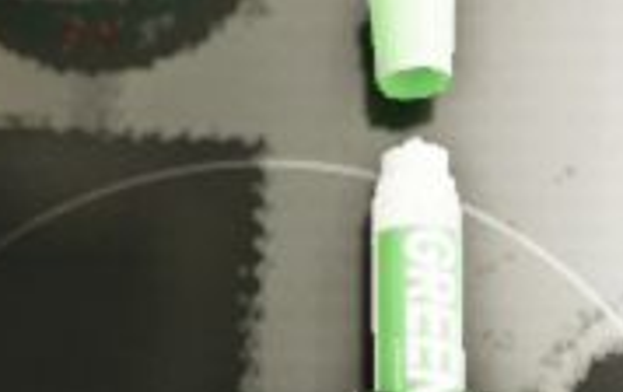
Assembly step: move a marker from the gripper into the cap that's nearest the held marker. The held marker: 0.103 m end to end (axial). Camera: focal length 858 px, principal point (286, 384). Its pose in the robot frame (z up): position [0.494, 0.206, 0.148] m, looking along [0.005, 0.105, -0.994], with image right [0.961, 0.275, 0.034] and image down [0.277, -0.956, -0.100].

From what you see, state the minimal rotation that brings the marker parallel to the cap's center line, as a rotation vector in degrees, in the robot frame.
[0, 0, 1]

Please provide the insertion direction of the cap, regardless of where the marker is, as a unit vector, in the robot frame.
[-0.29, 0.96, 0.00]

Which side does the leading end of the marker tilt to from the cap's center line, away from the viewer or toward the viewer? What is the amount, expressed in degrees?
1° away

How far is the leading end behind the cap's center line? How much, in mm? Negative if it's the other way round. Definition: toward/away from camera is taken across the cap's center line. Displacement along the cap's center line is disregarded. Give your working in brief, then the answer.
Leading end at (414, 139), cap at (414, 83)
Gap along the axis ≈ 13.4 mm
Pushed straight in, it lands at (412, 79)
Its miss has a component of 4.3 px toward the viewer
Scale that way ≈ 2.05 px/mm
Offset = 4.3 / 2.05 = 2.1 mm
=> -2.1

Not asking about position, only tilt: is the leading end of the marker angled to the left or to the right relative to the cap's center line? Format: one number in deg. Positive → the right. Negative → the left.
1

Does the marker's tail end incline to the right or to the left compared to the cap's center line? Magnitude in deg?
1° left
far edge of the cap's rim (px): (414, 97)
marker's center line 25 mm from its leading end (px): (416, 254)
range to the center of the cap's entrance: 19.9 cm
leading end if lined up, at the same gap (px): (416, 143)
